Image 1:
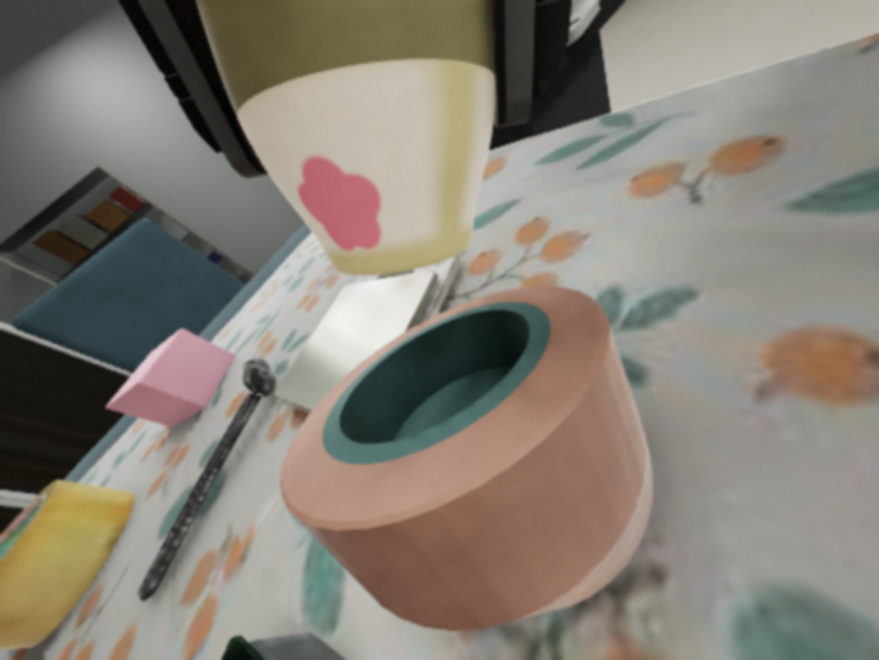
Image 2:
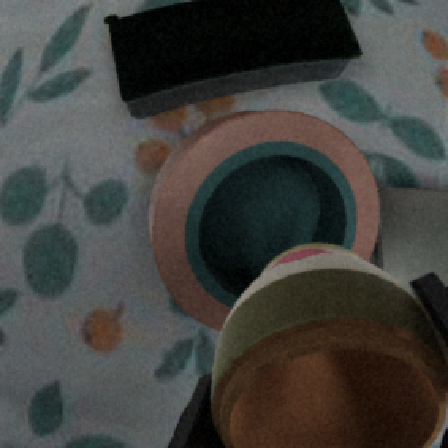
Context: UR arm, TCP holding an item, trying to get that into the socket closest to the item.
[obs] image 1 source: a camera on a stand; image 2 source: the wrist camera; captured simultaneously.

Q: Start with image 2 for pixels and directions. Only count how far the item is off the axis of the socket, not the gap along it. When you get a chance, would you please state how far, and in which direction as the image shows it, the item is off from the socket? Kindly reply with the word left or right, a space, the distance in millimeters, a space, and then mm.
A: right 3 mm
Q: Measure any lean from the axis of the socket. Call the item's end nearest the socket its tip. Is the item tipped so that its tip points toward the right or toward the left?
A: Its tip points toward the right.
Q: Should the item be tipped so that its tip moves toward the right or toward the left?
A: Its tip should move toward the left.
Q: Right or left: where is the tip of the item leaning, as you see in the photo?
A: right
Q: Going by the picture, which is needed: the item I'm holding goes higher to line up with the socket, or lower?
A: higher
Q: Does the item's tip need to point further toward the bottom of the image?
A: Yes
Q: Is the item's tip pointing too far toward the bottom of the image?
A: No
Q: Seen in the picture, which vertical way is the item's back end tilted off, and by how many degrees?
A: Down, 4°
